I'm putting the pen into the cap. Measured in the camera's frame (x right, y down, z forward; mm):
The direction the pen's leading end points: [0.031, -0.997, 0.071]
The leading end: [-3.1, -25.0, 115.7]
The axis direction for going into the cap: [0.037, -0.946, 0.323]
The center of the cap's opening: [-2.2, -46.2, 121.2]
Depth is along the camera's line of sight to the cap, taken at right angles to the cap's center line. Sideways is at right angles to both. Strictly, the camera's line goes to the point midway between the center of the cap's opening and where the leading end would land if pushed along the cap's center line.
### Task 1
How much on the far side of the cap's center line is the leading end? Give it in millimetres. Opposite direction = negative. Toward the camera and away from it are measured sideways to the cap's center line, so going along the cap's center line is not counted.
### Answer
2
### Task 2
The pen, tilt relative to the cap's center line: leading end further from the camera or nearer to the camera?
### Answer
nearer
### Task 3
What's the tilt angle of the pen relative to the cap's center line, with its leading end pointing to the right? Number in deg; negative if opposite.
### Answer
-1
